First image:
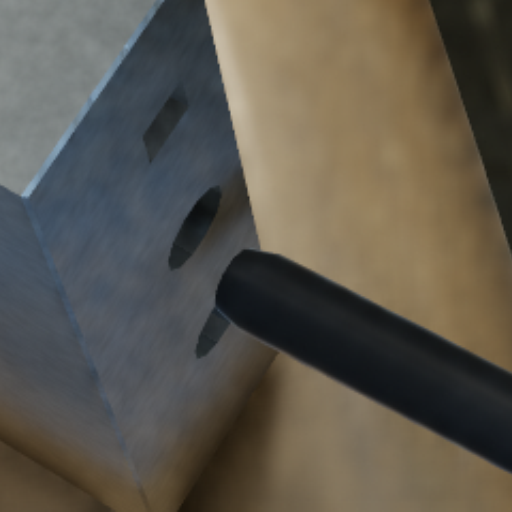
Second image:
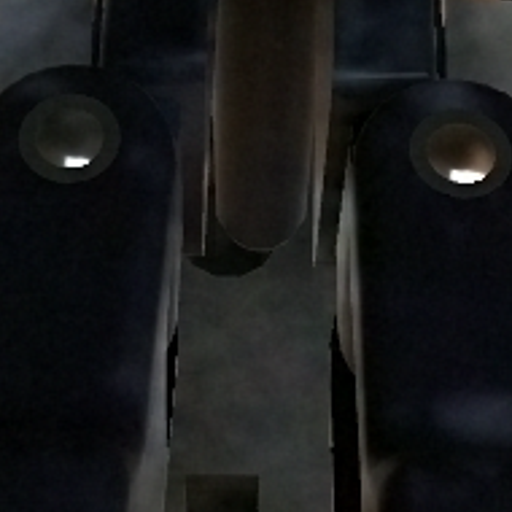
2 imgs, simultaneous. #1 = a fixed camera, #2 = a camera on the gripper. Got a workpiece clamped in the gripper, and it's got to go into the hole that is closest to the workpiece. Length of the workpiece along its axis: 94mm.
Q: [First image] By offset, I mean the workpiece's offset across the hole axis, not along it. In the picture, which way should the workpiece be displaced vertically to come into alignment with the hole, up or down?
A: Up
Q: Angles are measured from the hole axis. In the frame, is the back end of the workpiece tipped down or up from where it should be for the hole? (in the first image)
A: up
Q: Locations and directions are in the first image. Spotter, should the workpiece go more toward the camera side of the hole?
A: No
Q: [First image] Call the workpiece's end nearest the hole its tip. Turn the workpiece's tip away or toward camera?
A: toward
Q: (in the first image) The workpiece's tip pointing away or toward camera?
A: away
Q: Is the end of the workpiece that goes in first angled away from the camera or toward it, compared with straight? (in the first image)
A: away
